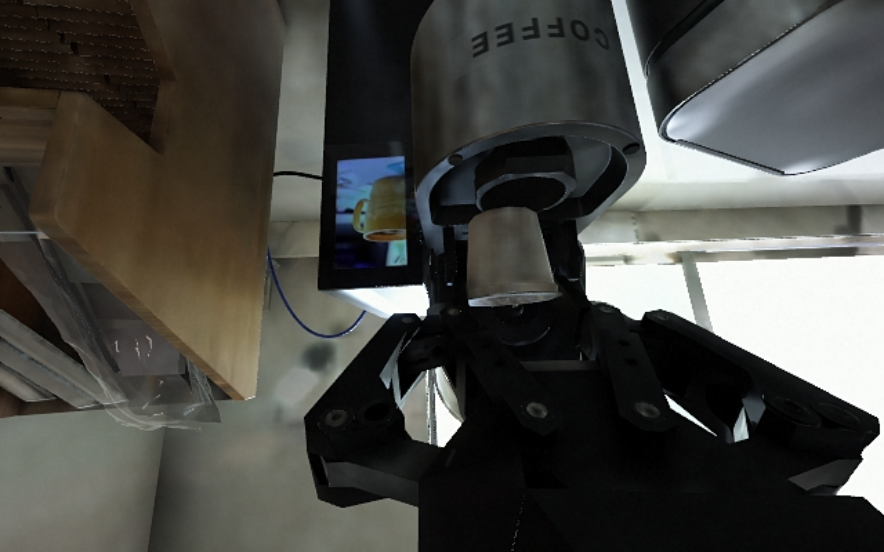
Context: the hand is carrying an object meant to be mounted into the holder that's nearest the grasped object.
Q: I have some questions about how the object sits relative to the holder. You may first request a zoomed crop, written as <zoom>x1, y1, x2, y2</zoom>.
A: <zoom>370, 90, 610, 330</zoom>
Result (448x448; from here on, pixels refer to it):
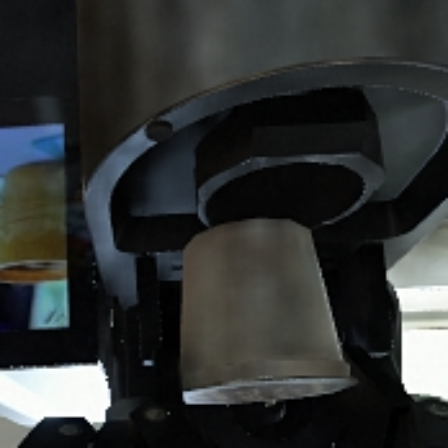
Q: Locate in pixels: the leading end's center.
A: (246, 243)
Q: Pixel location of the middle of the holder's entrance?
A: (282, 201)
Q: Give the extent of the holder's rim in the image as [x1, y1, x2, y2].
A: [205, 160, 363, 233]
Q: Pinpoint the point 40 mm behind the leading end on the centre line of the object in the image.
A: (260, 378)
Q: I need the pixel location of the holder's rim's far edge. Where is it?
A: (283, 232)
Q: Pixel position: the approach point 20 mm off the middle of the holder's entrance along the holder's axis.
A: (290, 264)
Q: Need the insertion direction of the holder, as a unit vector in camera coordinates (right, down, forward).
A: [-0.06, -0.97, 0.23]
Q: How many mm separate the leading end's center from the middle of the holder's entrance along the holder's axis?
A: 13 mm
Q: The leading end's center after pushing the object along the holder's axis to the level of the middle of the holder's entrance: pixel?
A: (242, 203)
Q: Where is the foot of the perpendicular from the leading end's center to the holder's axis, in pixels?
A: (287, 241)
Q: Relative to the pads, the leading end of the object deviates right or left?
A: left
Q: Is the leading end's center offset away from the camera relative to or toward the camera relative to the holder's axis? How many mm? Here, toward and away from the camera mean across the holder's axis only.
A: toward, 3 mm
